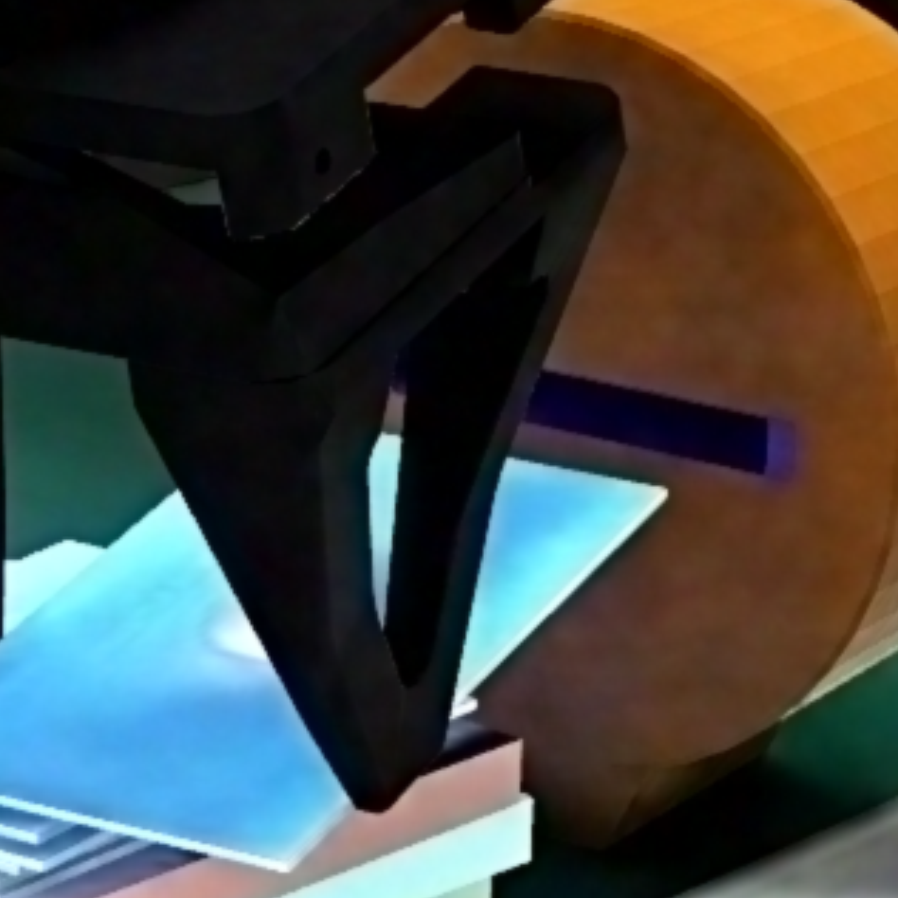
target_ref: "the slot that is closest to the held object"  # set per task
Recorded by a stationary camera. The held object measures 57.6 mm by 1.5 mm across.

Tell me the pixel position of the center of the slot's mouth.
[553, 400]
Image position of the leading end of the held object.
[465, 453]
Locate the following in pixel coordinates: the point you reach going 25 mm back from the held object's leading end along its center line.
[359, 549]
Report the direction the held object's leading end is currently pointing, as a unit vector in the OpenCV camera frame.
[0.40, -0.53, 0.75]
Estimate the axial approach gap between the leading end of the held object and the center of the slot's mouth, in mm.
27
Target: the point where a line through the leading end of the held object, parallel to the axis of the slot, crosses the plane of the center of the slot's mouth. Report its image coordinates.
[578, 404]
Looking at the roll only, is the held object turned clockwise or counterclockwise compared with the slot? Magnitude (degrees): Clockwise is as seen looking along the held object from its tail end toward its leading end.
1° counterclockwise
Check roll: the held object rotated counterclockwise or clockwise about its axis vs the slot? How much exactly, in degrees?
1° counterclockwise
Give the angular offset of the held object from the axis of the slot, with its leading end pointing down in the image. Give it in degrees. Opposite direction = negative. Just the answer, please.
-13
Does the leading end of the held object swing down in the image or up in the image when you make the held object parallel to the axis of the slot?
down
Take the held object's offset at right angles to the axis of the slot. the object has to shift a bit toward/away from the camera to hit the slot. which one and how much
away, 3 mm
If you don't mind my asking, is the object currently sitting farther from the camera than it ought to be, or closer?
closer
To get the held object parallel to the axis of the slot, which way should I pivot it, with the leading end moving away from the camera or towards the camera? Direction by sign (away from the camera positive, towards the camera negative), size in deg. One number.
6
